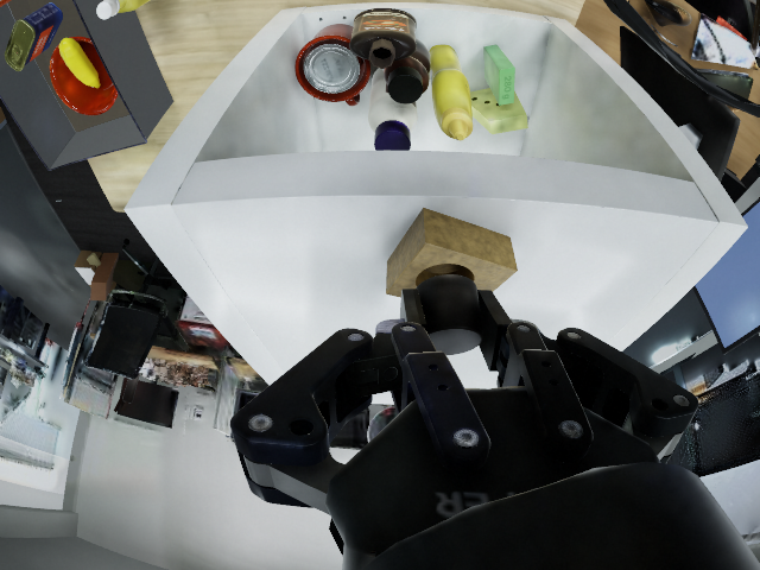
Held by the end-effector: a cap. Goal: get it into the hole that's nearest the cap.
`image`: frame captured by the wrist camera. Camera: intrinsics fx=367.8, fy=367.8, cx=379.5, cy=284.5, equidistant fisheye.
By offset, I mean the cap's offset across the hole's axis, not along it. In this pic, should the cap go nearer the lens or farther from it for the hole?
Farther
